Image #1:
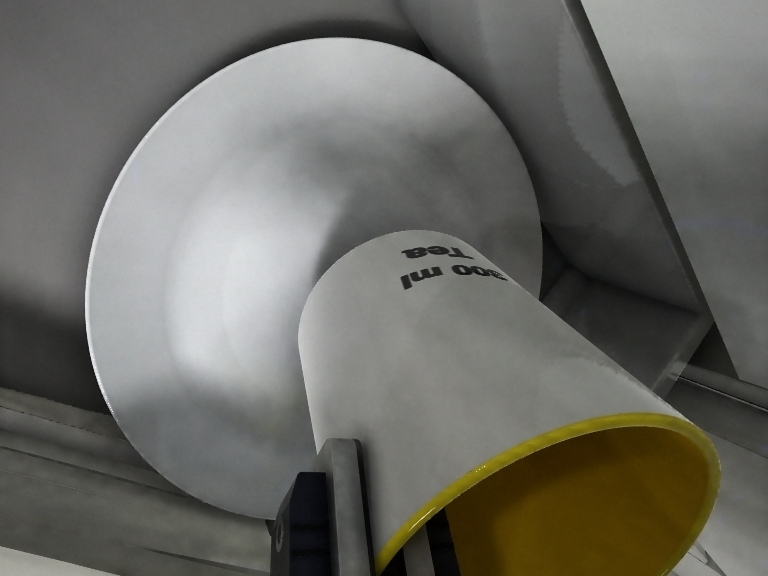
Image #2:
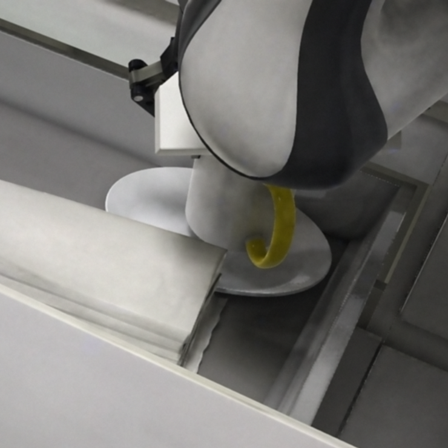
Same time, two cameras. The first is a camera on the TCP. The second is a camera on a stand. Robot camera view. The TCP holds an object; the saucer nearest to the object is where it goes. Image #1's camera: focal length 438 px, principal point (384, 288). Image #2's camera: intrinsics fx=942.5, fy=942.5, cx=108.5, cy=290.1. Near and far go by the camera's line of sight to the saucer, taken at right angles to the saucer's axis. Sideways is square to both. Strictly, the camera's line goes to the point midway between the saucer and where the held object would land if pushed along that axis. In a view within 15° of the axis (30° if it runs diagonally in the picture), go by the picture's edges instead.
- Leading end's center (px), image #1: (402, 326)
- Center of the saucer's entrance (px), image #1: (373, 303)
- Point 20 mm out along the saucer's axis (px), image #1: (398, 317)
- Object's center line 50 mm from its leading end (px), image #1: (456, 417)
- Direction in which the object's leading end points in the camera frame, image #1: [-0.27, -0.45, 0.85]
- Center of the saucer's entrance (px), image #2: (219, 225)
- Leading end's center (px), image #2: (234, 217)
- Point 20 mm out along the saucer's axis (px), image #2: (226, 204)
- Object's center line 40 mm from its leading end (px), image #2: (243, 181)
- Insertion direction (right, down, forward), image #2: [-0.21, 0.80, 0.56]
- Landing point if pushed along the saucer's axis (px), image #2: (230, 229)
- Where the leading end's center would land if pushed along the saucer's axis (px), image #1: (387, 317)
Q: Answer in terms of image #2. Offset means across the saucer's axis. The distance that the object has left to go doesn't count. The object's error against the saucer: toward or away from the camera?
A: Toward
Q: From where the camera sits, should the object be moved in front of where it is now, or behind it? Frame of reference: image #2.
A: behind
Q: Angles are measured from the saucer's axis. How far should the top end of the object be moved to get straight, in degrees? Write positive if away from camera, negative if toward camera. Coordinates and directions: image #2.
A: +17°
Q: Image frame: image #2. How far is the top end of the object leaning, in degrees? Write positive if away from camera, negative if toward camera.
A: -17°
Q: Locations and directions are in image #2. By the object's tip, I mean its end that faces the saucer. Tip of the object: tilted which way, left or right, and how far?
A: 3° to the right
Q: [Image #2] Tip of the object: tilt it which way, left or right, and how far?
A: 3° to the left
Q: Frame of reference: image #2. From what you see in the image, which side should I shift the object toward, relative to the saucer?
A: The left
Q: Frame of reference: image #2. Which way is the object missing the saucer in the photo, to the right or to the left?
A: It's missing it to the right.
